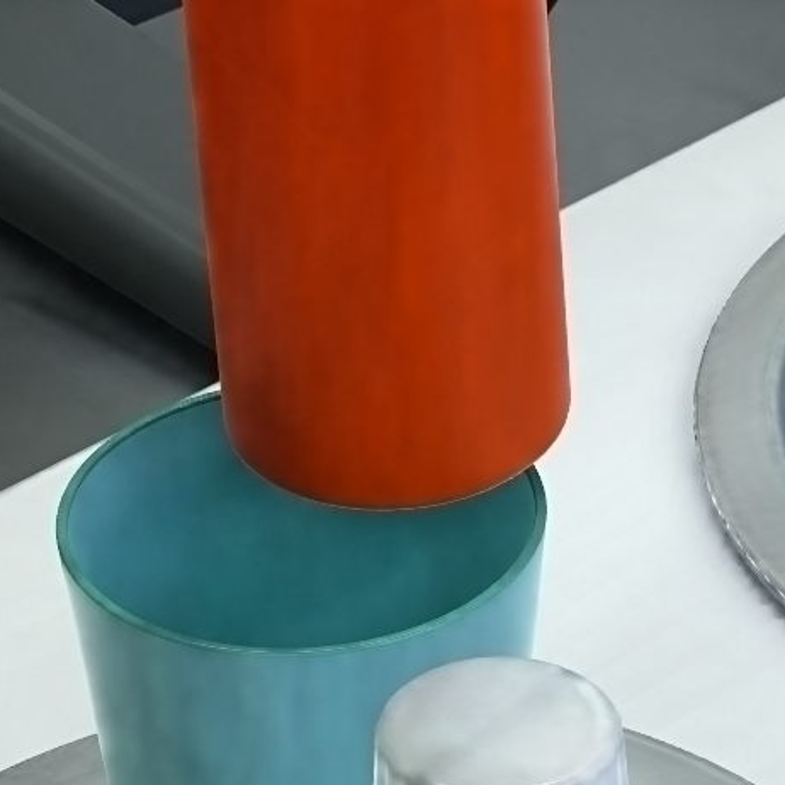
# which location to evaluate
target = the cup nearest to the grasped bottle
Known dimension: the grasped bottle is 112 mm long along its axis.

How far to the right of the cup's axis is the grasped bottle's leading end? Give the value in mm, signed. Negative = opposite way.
10.1
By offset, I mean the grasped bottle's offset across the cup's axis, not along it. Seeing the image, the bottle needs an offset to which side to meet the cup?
The left
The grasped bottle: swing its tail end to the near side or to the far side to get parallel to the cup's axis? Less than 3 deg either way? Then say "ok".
ok
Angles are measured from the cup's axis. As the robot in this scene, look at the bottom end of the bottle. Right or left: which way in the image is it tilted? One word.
right
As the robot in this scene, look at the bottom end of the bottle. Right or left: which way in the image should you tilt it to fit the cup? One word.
left
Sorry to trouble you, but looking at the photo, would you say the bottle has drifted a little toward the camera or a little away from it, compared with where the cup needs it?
away
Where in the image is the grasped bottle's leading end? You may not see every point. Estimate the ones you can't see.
(398, 414)
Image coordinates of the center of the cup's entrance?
(301, 511)
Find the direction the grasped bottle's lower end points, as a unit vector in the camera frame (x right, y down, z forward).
[0.04, 0.79, 0.61]
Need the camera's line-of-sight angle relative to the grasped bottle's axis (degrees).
55
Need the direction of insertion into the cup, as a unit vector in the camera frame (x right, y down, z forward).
[0.01, 0.81, 0.59]
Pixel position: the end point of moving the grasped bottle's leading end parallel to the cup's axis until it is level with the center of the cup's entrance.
(399, 446)
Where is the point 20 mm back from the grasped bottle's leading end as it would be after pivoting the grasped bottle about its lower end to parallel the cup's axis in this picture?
(391, 244)
